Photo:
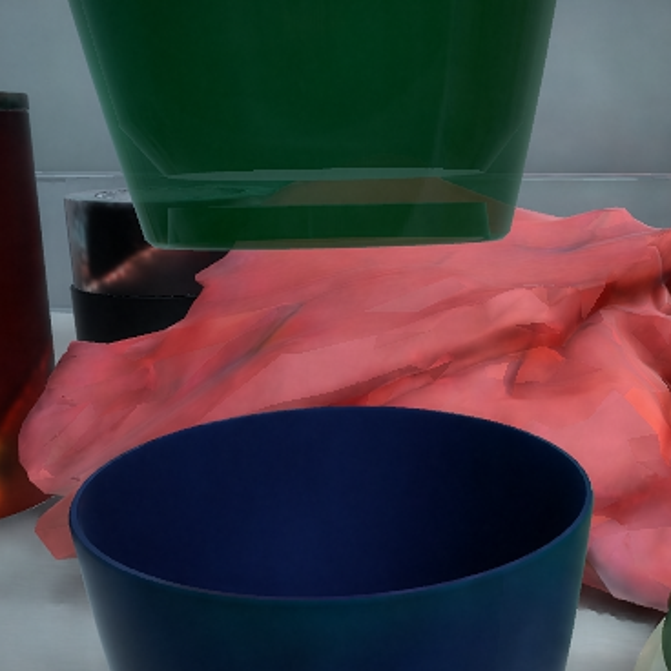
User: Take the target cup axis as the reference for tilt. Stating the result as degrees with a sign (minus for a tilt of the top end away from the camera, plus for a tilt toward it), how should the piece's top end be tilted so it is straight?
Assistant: +5°
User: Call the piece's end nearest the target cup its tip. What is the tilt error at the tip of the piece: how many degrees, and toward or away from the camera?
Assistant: 5° toward the camera
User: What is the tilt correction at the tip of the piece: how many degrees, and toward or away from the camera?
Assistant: 5° away from the camera
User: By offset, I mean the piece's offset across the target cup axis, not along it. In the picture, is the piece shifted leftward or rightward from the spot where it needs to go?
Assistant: It's shifted rightward.
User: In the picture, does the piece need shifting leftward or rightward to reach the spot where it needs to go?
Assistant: It needs shifting leftward.
